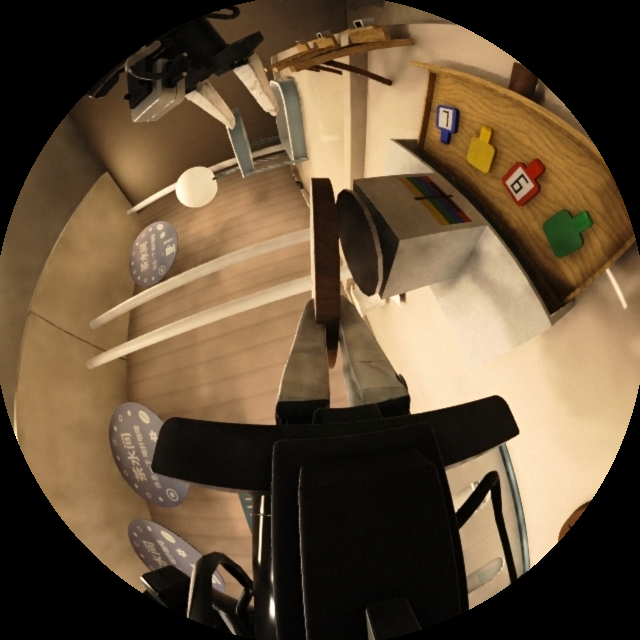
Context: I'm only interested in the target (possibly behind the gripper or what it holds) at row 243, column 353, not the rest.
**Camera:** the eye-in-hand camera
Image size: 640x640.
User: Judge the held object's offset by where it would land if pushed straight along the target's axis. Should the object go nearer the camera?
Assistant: Yes
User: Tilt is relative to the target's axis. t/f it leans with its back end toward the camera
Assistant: false
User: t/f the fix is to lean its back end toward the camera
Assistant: true
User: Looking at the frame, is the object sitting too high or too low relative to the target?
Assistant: Too low
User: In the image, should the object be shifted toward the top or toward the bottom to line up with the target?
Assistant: Toward the top
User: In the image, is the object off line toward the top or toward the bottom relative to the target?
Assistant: Toward the bottom
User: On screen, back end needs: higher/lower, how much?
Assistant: Lower, 15°
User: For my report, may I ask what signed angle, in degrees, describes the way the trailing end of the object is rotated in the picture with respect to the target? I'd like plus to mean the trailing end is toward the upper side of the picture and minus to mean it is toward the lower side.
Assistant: +15°
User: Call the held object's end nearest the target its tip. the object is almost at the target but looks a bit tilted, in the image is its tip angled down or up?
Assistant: its tip is angled down.
